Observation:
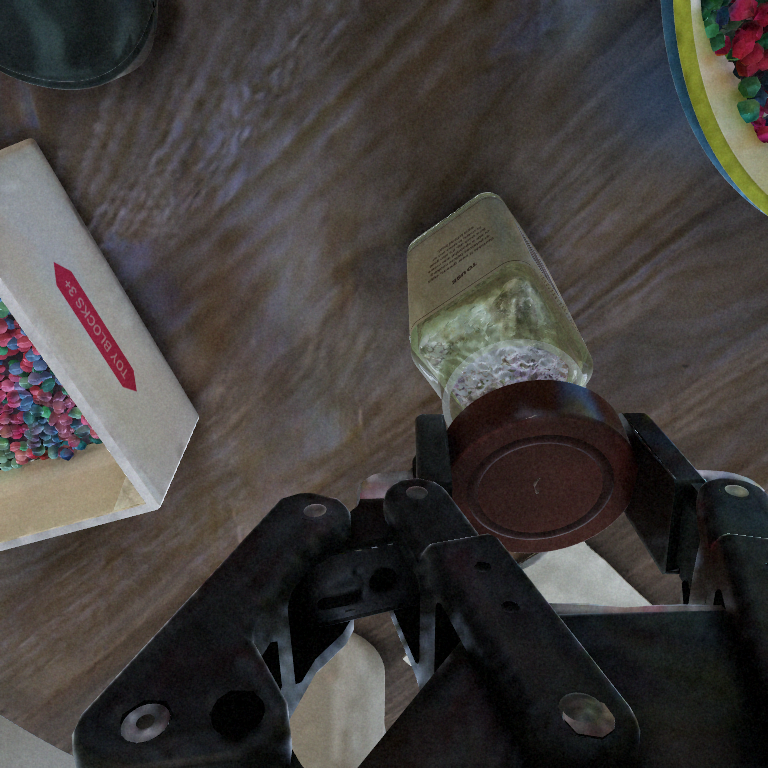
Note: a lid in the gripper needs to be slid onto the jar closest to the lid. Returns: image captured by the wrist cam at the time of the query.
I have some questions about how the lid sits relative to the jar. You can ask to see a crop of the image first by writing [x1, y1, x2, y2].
[410, 290, 680, 560]
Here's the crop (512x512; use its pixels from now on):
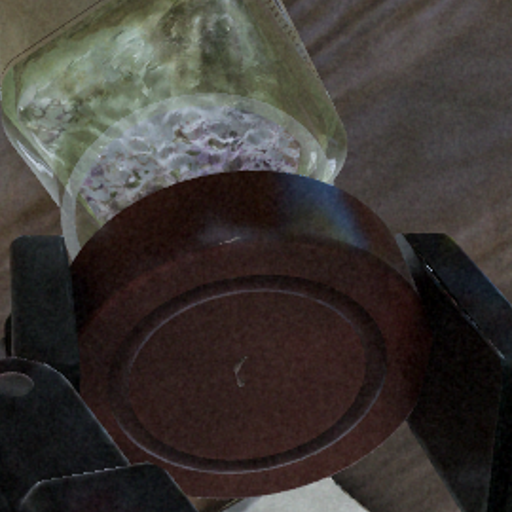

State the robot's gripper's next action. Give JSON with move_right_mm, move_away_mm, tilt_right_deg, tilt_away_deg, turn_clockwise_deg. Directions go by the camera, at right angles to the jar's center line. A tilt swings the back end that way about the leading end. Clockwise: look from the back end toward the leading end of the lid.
{"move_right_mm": -0.6, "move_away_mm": -1.9, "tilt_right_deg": 1, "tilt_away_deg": -4, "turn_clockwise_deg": 0}
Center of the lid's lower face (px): [228, 310]
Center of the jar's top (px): [197, 212]
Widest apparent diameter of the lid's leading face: 353 px
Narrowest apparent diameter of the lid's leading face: 255 px
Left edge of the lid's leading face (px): [58, 349]
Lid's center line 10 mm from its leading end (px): [242, 366]
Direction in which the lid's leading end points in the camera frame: [0.01, -0.60, 0.80]
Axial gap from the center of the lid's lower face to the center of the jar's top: 20.2 mm
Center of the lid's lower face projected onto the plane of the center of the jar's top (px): [204, 222]
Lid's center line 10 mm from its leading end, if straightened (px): [242, 361]
